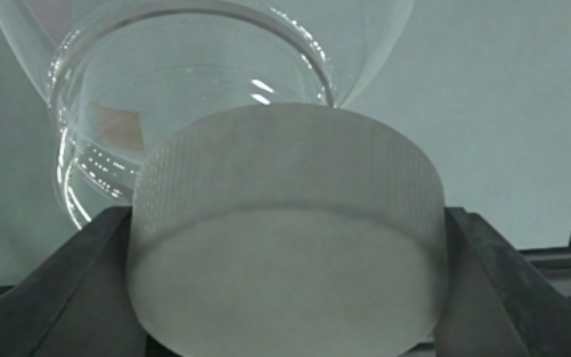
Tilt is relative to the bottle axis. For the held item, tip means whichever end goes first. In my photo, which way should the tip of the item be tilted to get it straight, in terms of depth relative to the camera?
Away from the camera

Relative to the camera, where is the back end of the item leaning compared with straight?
Away from the camera

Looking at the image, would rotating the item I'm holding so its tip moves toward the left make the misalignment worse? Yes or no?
No

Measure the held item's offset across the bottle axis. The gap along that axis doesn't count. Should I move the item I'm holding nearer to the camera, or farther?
I should move it farther.

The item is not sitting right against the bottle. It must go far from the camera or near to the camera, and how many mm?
Far from the camera, by 1.9 mm.

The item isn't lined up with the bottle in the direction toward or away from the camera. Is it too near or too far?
Too near

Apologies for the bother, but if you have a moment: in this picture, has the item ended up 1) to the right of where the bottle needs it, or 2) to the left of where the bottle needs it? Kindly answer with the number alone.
1

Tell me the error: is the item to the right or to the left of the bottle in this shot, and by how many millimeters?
To the right, 13.3 millimeters
